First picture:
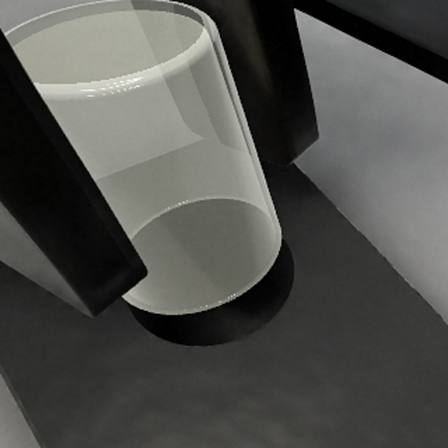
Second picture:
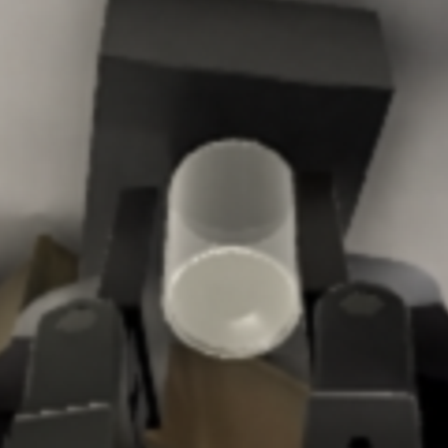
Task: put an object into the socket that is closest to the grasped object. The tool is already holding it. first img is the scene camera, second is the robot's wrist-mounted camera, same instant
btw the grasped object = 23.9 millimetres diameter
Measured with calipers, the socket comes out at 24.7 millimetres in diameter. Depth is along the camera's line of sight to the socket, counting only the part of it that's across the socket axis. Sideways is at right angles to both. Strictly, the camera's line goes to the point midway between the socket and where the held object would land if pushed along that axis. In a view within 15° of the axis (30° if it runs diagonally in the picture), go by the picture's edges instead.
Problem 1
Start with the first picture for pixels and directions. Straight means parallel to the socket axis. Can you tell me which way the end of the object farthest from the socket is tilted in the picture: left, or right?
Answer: Left
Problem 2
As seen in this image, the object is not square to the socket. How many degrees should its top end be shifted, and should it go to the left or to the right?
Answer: 8 degrees, to the right
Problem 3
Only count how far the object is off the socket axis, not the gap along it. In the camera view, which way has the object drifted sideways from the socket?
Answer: To the left
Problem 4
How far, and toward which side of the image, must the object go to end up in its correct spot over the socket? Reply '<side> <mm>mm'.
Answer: right 1.1mm
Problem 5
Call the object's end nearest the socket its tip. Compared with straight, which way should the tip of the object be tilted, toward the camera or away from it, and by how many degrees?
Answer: Away from the camera, 12°
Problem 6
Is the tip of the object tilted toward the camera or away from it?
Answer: toward
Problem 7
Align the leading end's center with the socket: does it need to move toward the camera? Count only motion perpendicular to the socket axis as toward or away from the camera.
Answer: Yes
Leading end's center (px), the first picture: (200, 248)
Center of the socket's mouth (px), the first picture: (213, 271)
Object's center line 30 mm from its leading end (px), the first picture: (116, 64)
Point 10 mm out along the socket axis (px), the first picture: (206, 236)
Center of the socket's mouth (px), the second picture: (234, 185)
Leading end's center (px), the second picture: (233, 196)
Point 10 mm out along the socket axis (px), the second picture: (234, 223)
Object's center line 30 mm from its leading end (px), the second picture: (231, 293)
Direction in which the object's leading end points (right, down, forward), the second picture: [0.04, -0.43, 0.90]
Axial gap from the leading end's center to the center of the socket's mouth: 4.8 mm
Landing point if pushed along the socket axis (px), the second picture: (233, 178)
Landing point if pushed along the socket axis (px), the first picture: (204, 265)
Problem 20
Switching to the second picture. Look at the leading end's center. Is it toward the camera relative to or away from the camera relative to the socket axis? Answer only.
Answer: Toward
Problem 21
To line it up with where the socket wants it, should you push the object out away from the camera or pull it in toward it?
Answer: Push out
